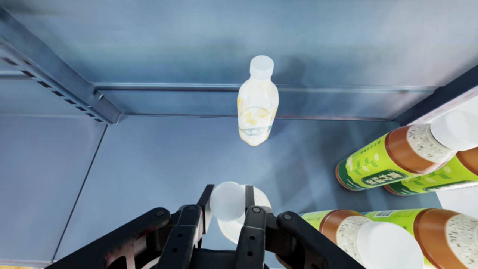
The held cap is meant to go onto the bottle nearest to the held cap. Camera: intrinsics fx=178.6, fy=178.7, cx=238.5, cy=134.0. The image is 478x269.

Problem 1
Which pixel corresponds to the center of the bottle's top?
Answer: [244, 209]
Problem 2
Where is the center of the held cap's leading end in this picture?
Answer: [229, 199]
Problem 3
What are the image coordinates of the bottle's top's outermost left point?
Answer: [230, 209]
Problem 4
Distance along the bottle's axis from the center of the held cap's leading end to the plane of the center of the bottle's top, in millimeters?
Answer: Unclear from nearly end-on: roughly 2 to 20 mm. A look from the side would settle it.
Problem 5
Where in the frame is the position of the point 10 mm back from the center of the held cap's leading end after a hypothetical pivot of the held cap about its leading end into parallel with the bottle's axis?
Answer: [228, 198]
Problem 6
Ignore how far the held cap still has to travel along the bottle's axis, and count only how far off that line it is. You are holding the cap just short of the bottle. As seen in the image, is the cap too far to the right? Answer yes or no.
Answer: No
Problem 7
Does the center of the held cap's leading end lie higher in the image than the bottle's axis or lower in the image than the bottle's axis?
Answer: Higher
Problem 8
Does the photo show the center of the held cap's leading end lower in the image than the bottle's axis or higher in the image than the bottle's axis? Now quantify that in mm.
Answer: 8 mm higher
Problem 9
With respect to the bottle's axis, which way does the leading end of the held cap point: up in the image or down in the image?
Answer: Up
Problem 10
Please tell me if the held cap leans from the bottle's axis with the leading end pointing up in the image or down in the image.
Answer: Up
